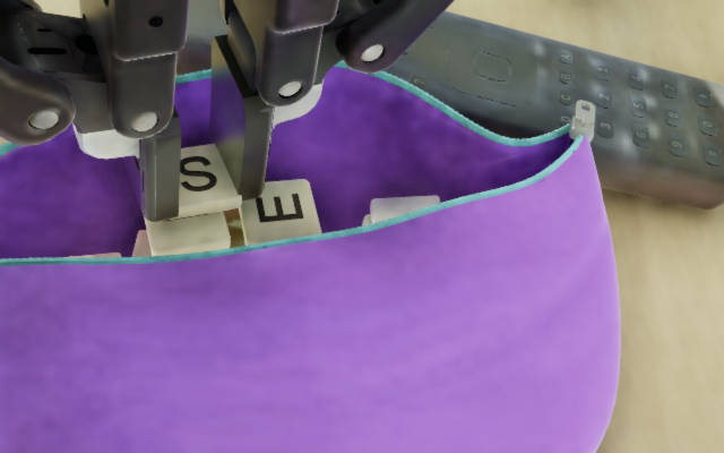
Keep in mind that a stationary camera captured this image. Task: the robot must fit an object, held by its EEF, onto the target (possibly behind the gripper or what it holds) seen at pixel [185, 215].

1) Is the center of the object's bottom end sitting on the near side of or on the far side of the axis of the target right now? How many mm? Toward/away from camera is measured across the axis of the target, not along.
Far side, 7 mm
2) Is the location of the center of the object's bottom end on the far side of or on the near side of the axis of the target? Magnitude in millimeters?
Far side, 7 mm
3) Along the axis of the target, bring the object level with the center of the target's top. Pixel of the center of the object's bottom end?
(196, 192)
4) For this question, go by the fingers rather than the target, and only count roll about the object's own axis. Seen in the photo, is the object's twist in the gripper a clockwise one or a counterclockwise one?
It's a clockwise twist.
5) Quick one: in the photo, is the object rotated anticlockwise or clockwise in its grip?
It's rotated clockwise in its grip.
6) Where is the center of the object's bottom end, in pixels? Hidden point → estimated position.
(196, 186)
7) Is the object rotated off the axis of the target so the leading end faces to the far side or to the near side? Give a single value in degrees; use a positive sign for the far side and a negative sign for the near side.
0
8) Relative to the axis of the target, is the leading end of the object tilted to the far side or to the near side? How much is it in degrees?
0°
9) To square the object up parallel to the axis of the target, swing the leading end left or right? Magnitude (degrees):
0°
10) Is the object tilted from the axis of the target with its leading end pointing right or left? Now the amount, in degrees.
0°
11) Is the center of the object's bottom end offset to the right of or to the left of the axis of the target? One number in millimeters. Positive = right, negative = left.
+3
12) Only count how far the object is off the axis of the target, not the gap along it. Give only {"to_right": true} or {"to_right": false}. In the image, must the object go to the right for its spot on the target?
{"to_right": false}
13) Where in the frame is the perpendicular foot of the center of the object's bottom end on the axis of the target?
(185, 209)
